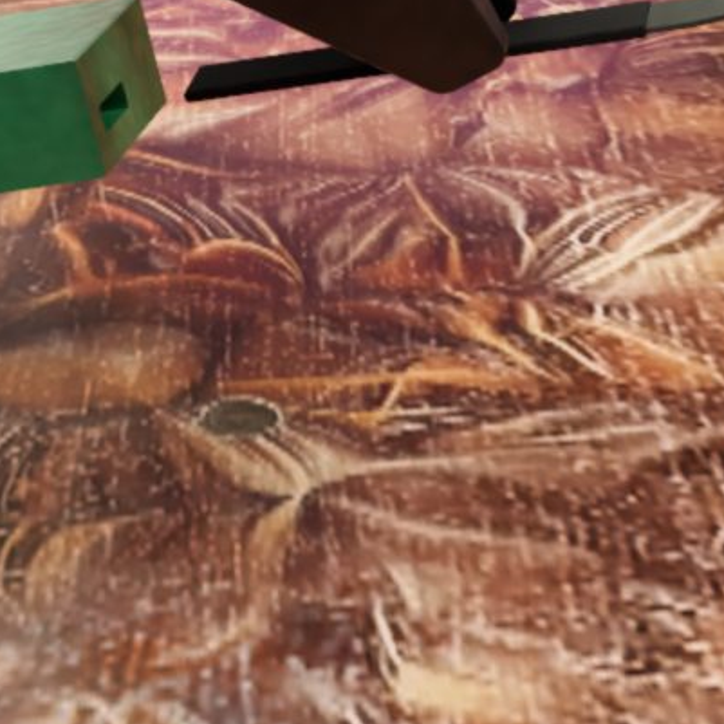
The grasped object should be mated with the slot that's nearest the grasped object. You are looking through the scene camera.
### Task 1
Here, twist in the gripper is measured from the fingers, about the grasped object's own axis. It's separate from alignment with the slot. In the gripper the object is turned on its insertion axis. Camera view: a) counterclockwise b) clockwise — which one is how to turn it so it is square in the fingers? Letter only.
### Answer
a
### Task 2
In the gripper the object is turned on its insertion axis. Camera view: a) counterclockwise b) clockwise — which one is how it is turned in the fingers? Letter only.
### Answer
b
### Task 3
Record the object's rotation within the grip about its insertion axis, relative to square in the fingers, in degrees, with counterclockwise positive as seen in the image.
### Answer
-7°
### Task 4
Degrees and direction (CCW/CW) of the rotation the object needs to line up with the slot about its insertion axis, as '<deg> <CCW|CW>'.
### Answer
7 CW
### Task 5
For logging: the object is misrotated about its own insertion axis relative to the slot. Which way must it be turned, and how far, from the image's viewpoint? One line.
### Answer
clockwise 7 degrees
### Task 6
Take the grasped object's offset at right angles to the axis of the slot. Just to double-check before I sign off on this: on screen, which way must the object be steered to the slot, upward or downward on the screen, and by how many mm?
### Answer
Downward, 1 mm
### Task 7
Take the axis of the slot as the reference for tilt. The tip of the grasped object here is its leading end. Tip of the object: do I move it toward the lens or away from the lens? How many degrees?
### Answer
Toward the lens, 2°
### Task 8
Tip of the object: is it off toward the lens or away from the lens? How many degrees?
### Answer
Away from the lens, 2°
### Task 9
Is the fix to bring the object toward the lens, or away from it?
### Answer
Toward the lens, 2 mm.
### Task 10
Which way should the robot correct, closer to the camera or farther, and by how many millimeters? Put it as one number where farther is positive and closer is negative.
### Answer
-2 mm
